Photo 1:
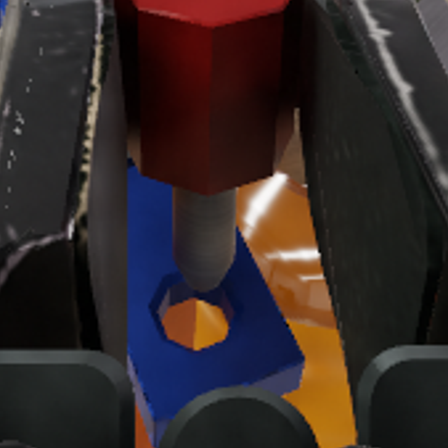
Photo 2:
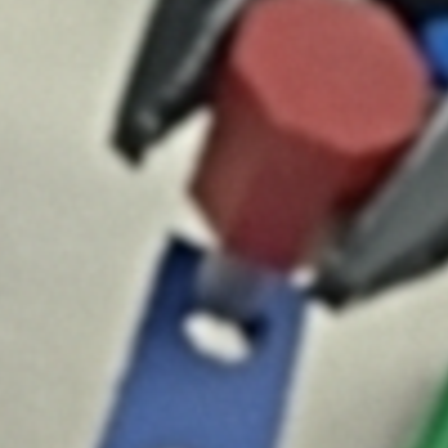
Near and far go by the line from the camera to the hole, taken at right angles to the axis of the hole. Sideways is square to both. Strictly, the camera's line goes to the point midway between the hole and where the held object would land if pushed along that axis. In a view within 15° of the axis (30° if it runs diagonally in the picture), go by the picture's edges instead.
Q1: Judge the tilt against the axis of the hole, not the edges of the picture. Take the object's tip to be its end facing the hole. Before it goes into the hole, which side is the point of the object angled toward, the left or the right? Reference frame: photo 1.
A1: It's angled toward the right.
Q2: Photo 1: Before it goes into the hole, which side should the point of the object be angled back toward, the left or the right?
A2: It should be angled back toward the left.
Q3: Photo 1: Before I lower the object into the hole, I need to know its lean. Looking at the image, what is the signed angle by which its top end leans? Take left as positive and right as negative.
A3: 2°
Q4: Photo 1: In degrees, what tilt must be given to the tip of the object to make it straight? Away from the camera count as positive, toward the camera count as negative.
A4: +9°
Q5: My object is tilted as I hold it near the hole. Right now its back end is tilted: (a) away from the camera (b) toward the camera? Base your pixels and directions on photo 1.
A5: a
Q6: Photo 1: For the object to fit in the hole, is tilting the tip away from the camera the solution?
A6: Yes
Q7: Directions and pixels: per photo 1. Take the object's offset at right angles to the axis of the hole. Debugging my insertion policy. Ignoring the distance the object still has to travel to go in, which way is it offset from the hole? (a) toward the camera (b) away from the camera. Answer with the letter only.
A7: b
